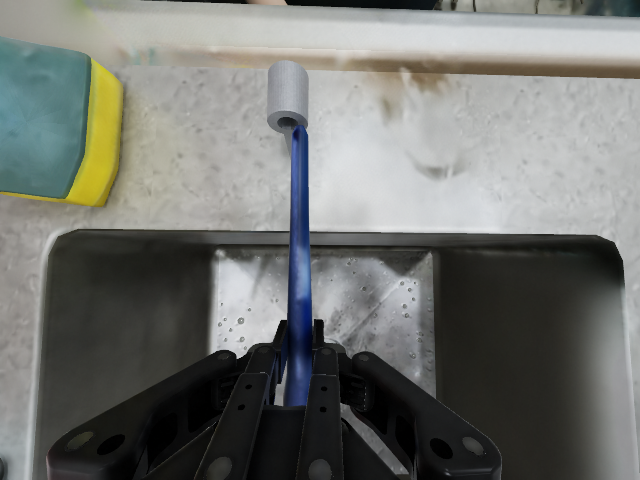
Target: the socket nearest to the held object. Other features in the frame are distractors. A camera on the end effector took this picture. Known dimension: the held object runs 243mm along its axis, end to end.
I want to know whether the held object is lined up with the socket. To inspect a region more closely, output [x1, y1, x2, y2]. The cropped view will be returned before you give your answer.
[250, 100, 360, 210]
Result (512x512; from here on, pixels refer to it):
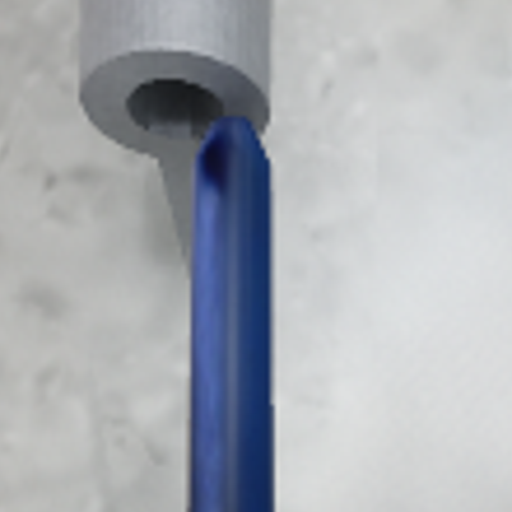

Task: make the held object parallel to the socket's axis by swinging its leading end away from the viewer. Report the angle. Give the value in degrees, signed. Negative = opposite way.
13

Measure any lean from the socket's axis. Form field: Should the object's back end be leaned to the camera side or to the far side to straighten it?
The back end should be leaned 13° to the camera side.

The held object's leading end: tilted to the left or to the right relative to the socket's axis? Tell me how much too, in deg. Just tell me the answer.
1° left

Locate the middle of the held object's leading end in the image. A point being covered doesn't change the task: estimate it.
(232, 124)

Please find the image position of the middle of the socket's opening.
(176, 110)

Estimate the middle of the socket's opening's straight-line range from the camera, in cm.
14.1 cm

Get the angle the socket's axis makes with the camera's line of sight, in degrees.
59

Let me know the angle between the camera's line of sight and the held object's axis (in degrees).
72

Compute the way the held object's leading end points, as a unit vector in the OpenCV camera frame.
[0.01, -0.99, -0.17]

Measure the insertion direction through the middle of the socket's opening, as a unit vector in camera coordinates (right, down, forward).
[0.01, -1.00, 0.06]

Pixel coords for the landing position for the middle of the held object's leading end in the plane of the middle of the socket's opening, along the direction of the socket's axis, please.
(232, 110)

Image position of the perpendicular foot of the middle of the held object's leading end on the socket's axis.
(176, 123)
